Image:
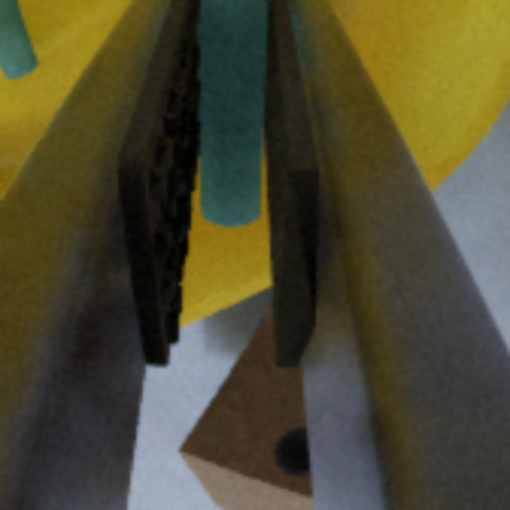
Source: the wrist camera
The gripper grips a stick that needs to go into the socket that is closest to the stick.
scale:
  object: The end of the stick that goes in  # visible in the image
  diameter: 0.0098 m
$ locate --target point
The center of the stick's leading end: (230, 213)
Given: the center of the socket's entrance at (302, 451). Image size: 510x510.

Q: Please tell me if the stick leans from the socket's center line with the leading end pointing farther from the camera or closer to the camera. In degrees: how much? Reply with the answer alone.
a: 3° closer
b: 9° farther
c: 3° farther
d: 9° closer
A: d

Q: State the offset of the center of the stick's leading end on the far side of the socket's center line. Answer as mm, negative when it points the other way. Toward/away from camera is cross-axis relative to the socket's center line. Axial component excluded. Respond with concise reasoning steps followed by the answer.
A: Leading end at (230, 213), socket at (302, 451)
Gap along the axis ≈ 72.3 mm
Pushed straight in, it lands at (301, 434)
Its miss has a component of 16.5 px farther from the camera
Scale that way ≈ 3.53 px/mm
Offset = 16.5 / 3.53 = 4.7 mm
Answer: 4.7

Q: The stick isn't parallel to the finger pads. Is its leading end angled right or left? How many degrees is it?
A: 0°

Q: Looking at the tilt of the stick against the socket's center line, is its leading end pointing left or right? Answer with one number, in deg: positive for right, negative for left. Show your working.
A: Leading end at (230, 213)
30 mm back along its center line: (232, 22)
If it were straight, that would be at (180, 38)
The difference has a component of 55.7 px right
At about 7.35 px/mm, that's 55.7 / 7.35 = 7.6 mm
Its back end leans asin(7.6 / 30) = 15° that way, so its leading end points left
Answer: -15
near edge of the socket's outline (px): (309, 469)
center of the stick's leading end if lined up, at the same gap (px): (230, 233)
